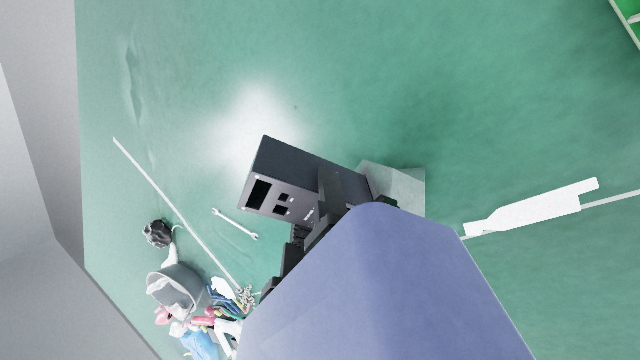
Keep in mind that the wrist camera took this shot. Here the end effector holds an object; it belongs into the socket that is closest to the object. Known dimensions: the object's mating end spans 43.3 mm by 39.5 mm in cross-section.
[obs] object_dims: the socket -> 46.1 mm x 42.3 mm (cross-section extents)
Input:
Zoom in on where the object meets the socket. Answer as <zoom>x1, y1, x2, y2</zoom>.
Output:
<zoom>210, 100, 410, 300</zoom>
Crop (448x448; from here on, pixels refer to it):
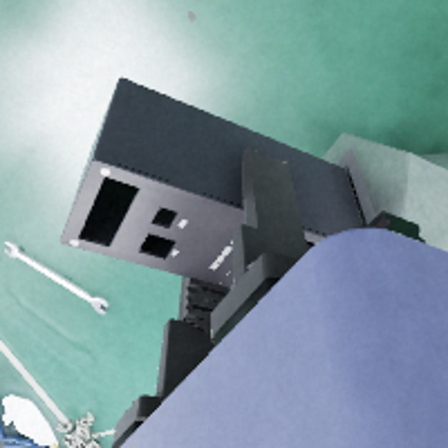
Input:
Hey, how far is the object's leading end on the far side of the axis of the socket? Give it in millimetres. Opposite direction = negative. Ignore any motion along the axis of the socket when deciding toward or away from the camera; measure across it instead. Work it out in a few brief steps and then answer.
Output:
Leading end at (329, 238), socket at (327, 235)
Gap along the axis ≈ 0.4 mm
Pushed straight in, it lands at (330, 238)
Its miss has a component of 3.3 px towards the camera
Scale that way ≈ 1.36 px/mm
Offset = 3.3 / 1.36 = 2.4 mm
Answer: -2.4
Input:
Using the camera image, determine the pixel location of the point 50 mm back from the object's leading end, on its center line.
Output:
(217, 200)
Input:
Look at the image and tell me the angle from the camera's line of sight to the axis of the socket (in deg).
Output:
58°
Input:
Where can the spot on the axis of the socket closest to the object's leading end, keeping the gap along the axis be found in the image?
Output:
(326, 235)
